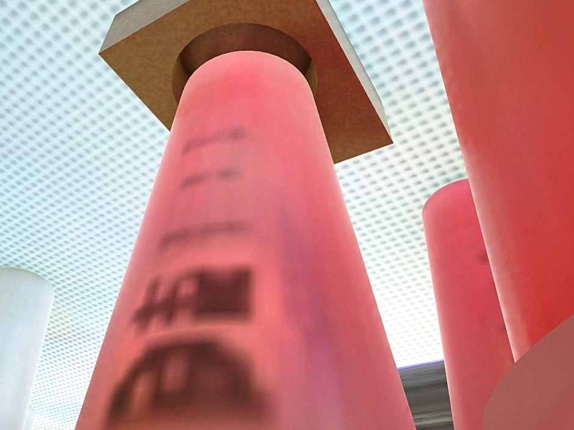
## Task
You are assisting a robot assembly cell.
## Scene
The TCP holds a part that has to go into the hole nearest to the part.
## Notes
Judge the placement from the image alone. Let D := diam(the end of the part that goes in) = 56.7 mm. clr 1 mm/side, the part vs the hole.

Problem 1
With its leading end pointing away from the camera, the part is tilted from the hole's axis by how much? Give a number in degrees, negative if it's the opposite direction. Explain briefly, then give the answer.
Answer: Leading end at (246, 103)
50 mm back along its center line: (245, 196)
If it were straight, that would be at (243, 197)
The difference has a component of 1.4 px closer to the camera
At about 1.94 px/mm, that's 1.4 / 1.94 = 0.7 mm
Its back end leans asin(0.7 / 50) = 1° that way, so its leading end points farther from the camera
Answer: +1

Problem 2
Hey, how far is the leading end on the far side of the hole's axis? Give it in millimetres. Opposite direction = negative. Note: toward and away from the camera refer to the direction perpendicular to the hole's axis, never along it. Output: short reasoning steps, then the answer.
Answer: Leading end at (246, 103), hole at (243, 87)
Gap along the axis ≈ 2.9 mm
Pushed straight in, it lands at (246, 99)
Its miss has a component of 11.8 px farther from the camera
Scale that way ≈ 1.93 px/mm
Offset = 11.8 / 1.93 = 6.1 mm
Answer: +6.1

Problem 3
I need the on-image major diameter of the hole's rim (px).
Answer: 146 px

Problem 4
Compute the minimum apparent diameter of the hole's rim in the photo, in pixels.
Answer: 117 px

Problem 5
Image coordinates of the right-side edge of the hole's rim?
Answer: (316, 89)

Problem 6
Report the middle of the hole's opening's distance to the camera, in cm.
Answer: 19.7 cm

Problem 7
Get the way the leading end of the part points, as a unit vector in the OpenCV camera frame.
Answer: [0.06, -0.67, 0.74]
